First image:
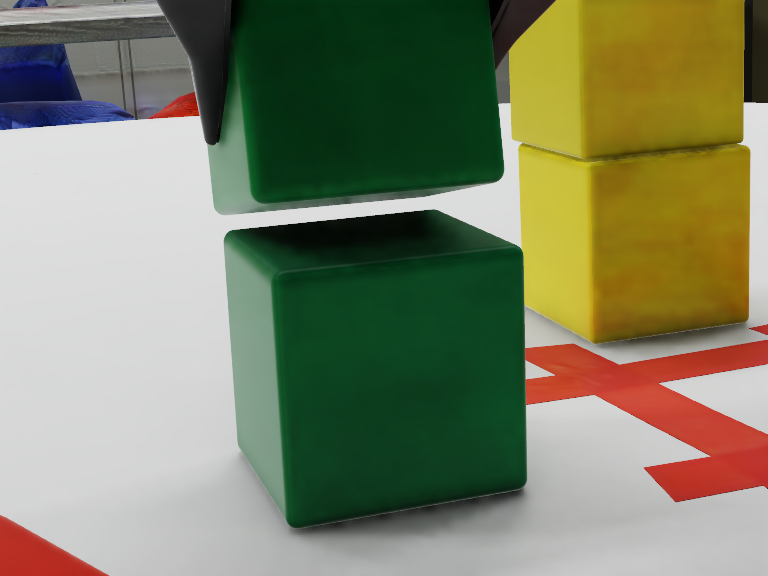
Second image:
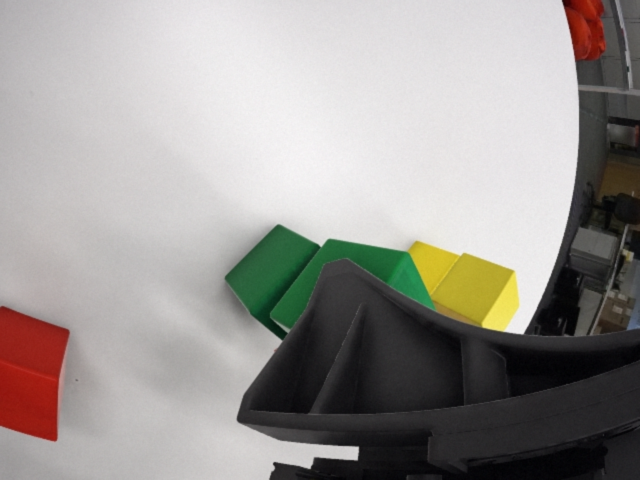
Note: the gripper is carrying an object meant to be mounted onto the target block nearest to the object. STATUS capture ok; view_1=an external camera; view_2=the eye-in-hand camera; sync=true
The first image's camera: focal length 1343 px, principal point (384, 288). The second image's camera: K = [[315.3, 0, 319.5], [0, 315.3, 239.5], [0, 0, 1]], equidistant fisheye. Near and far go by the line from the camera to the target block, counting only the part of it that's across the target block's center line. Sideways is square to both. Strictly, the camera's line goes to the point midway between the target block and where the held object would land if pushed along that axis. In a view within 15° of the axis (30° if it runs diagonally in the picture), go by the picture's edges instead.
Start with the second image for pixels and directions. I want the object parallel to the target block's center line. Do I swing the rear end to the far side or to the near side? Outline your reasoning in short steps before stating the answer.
Leading end at (323, 302)
10 mm back along its center line: (337, 308)
If it were straight, that would be at (334, 311)
The difference has a component of 0.5 px to the far side
At about 1.42 px/mm, that's 0.5 / 1.42 = 0.4 mm
Its rear end leans asin(0.4 / 10) = 2° that way, so its leading end points to the near side
Answer: near side

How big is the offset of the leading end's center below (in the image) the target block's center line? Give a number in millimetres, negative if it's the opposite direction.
-5.5
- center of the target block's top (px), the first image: (364, 235)
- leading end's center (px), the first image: (352, 200)
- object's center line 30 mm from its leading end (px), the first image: (337, 53)
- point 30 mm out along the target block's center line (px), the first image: (356, 86)
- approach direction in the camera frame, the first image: [0.05, 0.97, 0.23]
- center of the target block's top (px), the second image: (311, 306)
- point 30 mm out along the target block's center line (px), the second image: (343, 332)
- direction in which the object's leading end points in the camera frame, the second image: [-0.65, -0.11, 0.75]
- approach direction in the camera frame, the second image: [-0.52, -0.25, 0.82]
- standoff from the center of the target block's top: 6.5 mm
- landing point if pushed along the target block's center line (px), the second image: (317, 298)
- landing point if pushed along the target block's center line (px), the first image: (354, 231)
